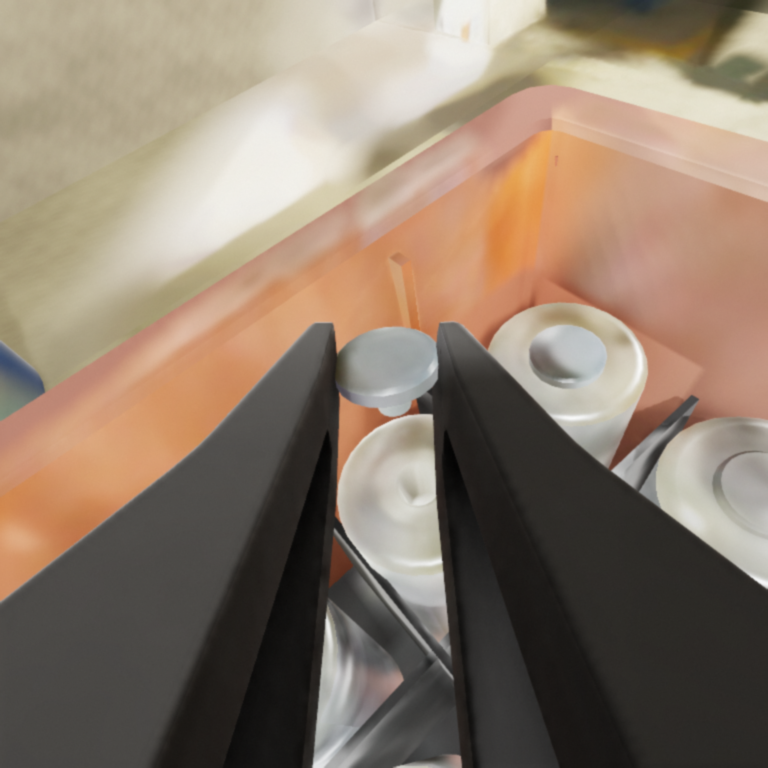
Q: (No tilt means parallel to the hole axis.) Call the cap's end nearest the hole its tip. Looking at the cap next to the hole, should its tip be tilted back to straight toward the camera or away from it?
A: Its tip should be tilted back away from the camera.
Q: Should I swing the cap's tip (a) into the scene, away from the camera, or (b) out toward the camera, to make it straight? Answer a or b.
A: a
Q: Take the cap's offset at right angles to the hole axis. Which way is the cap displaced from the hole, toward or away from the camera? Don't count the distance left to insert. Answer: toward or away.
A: away
